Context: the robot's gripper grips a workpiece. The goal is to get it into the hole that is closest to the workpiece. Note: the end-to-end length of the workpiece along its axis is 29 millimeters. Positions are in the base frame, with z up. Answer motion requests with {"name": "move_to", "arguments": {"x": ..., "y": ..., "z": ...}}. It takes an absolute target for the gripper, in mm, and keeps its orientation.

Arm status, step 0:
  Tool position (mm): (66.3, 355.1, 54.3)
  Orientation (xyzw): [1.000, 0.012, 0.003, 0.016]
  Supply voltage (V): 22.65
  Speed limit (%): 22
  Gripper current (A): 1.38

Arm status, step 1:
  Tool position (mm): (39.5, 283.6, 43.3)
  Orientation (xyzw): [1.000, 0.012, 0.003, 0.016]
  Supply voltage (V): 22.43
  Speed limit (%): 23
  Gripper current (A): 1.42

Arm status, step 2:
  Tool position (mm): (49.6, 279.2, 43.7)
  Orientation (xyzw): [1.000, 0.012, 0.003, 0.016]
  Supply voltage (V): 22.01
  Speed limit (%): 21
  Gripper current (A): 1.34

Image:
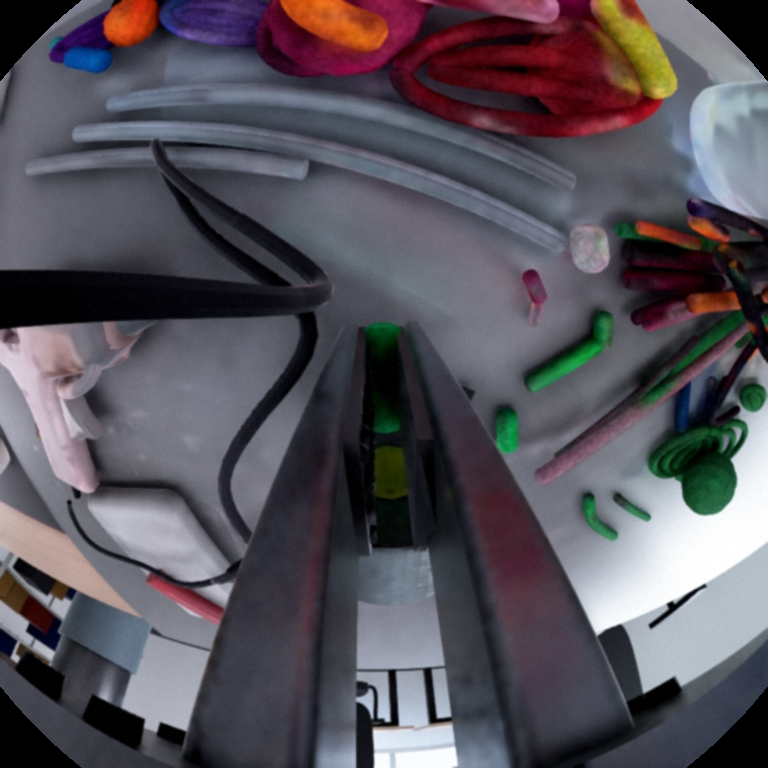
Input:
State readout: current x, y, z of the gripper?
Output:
(49.6, 279.2, 43.7)
